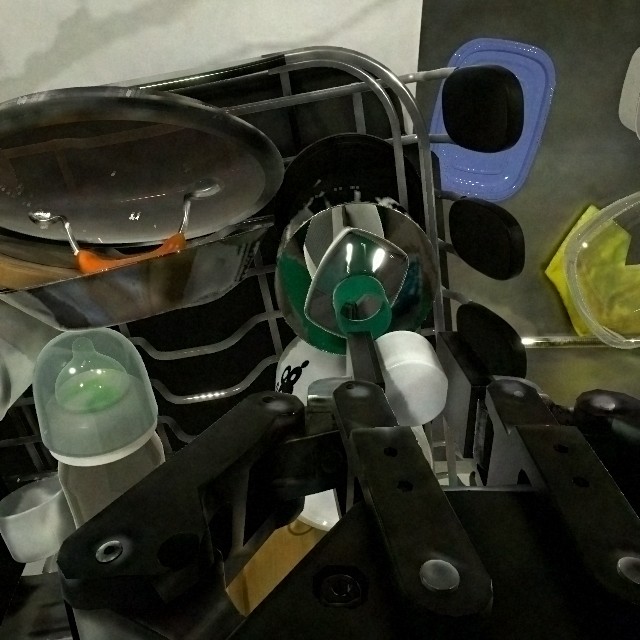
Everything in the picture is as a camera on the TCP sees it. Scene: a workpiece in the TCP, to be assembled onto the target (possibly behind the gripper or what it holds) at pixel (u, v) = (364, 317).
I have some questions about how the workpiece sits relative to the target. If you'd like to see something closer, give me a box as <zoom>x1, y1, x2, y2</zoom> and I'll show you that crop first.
<zoom>280, 260, 460, 440</zoom>
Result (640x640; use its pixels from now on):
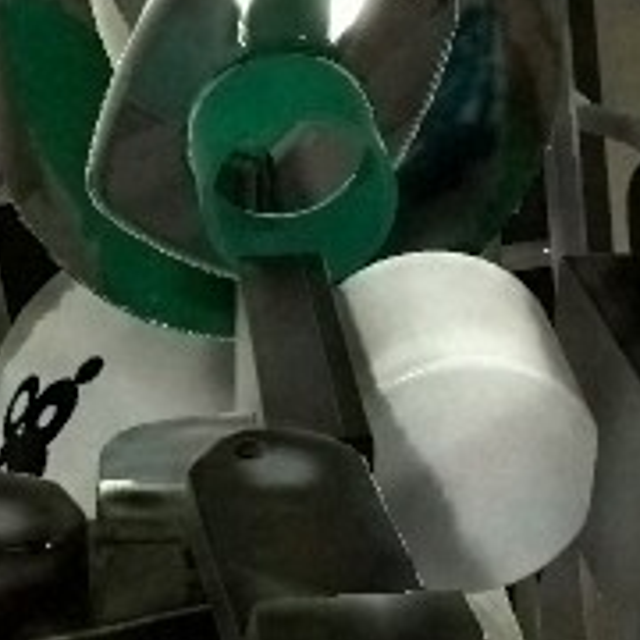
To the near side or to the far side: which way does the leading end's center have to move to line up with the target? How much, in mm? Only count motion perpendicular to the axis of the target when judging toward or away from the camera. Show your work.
Leading end at (423, 367), target at (300, 202)
Gap along the axis ≈ 31.6 mm
Pushed straight on, it lands at (370, 213)
Its miss has a component of 30.9 px to the far side
Scale that way ≈ 8.73 px/mm
Offset = 30.9 / 8.73 = 3.5 mm
Answer: Near side, 3.5 mm
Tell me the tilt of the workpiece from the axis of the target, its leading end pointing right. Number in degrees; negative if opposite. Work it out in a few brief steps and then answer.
Leading end at (423, 367)
10 mm back along its center line: (444, 429)
If it were straight, that would be at (443, 427)
The difference has a component of 0.1 px right
At about 12.04 px/mm, that's 0.1 / 12.04 = 0.0 mm
Its rear end leans asin(0.0 / 10) = 0° that way
Answer: 0
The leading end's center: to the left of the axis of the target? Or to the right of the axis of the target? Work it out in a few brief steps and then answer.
Leading end at (423, 367), target at (300, 202)
Gap along the axis ≈ 31.6 mm
Pushed straight on, it lands at (370, 213)
Its miss has a component of 64.1 px right
Scale that way ≈ 9.8 px/mm
Offset = 64.1 / 9.8 = 6.5 mm
Answer: Right
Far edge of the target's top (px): (326, 286)
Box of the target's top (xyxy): [201, 112, 397, 289]
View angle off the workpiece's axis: 33°
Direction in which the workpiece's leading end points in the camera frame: [-0.05, -0.44, 0.89]
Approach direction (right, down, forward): [-0.04, -0.43, 0.90]
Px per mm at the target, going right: 9.8
